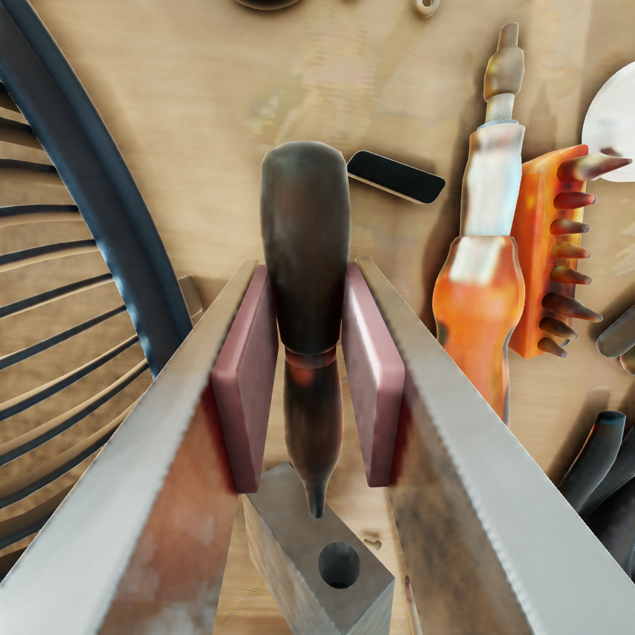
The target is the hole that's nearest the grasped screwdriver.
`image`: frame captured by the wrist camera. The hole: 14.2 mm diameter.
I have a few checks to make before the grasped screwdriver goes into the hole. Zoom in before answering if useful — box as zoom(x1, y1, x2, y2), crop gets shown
zoom(210, 340, 460, 590)
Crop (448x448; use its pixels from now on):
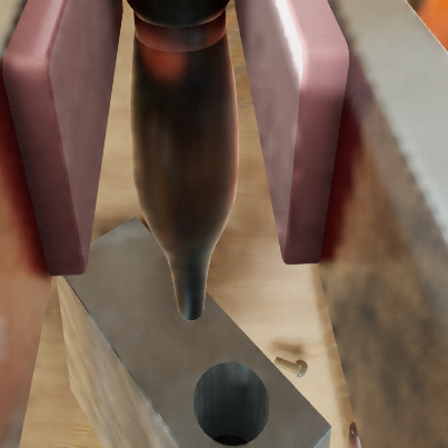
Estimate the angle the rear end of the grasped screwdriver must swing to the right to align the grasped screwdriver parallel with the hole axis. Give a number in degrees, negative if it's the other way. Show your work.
Leading end at [191, 312]
50 mm back along its center line: [182, 73]
If it were straight, that would be at [186, 66]
The difference has a component of 3.0 px to the left
At about 6.76 px/mm, that's 3.0 / 6.76 = 0.4 mm
Its rear end leans asin(0.4 / 50) = 0° that way
Answer: 0
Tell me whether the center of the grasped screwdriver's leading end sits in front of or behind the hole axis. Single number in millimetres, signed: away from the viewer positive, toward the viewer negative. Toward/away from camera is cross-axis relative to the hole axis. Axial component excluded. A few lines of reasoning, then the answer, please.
Leading end at [191, 312], hole at [231, 401]
Gap along the axis ≈ 19.6 mm
Pushed straight in, it lands at [192, 387]
Its miss has a component of 13.4 px away from the viewer
Scale that way ≈ 5.72 px/mm
Offset = 13.4 / 5.72 = 2.3 mm
Answer: 2.3
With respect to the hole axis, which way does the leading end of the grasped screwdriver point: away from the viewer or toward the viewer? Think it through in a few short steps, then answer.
If it were straight, the grasped screwdriver would be seen about 38° from end-on
It's seen about 36° from end-on
Its rear end leans 38 - 36 = 2° toward the viewer, so its leading end points away from the viewer
Answer: Away
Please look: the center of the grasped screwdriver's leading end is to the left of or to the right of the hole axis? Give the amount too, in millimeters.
7.3 mm left
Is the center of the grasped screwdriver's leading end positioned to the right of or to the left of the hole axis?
Left
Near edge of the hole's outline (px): [232, 446]
